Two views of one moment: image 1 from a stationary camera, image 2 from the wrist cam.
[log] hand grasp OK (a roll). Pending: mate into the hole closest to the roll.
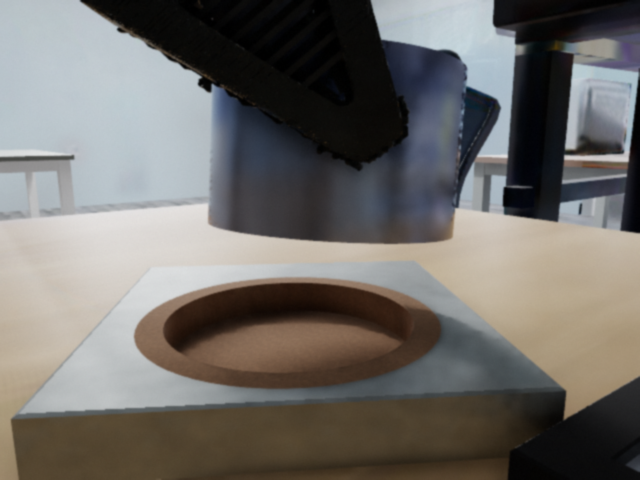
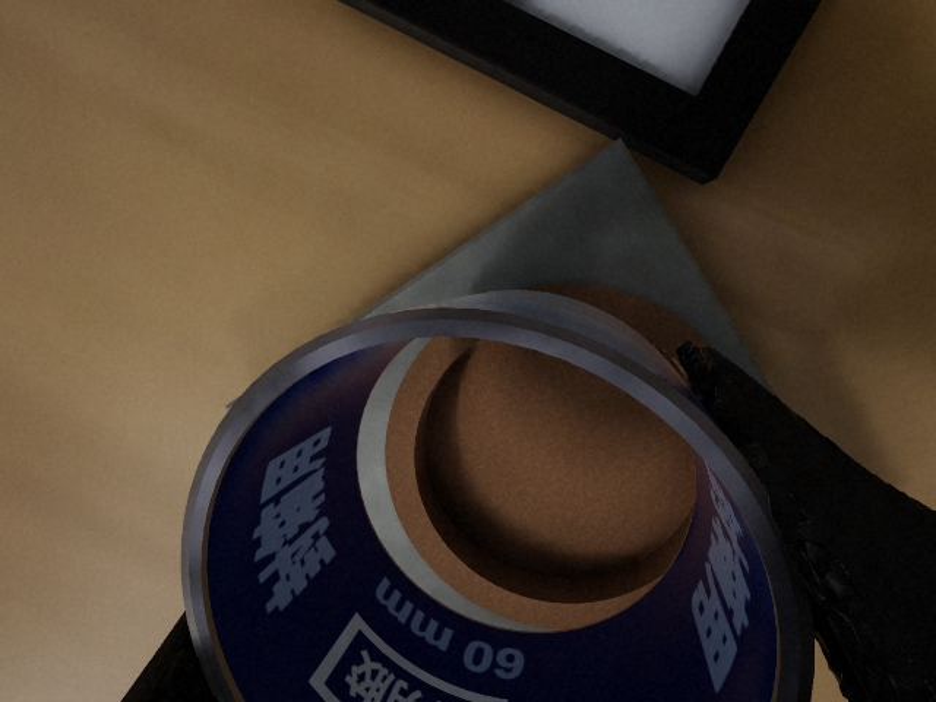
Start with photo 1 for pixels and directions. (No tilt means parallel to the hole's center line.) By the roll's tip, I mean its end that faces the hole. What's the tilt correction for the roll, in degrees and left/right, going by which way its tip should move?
3° right
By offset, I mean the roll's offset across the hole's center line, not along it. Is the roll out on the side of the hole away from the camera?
Yes
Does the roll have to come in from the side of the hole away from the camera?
Yes
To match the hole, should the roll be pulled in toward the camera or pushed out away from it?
Pulled in
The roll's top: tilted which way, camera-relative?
Away from the camera.
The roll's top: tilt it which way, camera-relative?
Toward the camera.
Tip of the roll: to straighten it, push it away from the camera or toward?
Away
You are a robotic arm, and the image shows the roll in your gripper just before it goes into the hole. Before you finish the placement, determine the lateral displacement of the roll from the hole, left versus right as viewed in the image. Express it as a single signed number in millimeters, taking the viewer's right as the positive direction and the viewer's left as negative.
+14.1 mm
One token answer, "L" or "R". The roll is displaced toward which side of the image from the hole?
R
